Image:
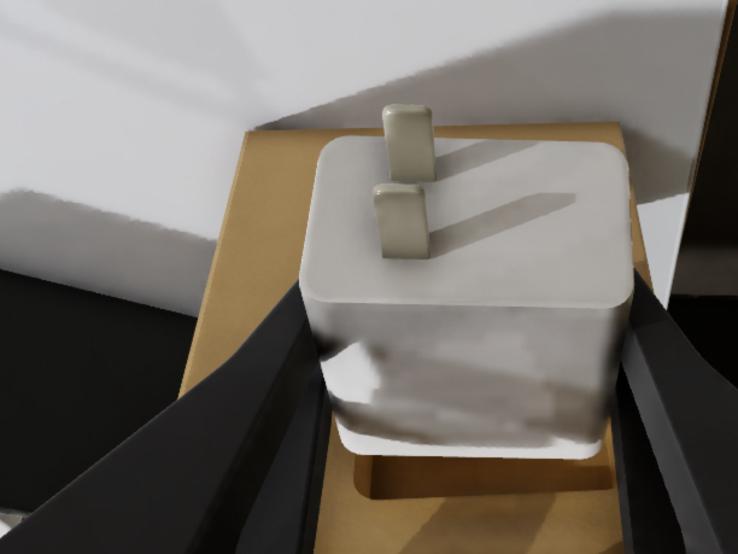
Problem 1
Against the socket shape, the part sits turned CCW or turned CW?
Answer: CW
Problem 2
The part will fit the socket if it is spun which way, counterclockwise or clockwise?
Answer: counterclockwise
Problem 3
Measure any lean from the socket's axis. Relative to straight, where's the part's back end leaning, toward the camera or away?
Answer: It's leaning toward the camera.
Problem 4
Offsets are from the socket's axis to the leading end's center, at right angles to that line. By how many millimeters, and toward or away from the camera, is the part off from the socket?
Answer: 2.0 mm toward the camera.
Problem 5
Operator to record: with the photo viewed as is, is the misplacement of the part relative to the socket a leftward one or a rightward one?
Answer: Leftward
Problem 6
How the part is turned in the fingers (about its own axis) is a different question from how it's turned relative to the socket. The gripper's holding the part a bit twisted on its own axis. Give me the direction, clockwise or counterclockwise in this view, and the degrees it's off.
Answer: Clockwise, 1.6°
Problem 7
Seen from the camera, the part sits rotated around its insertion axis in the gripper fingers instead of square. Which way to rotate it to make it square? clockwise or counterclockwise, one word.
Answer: counterclockwise
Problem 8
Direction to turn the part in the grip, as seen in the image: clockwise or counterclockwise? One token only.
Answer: counterclockwise
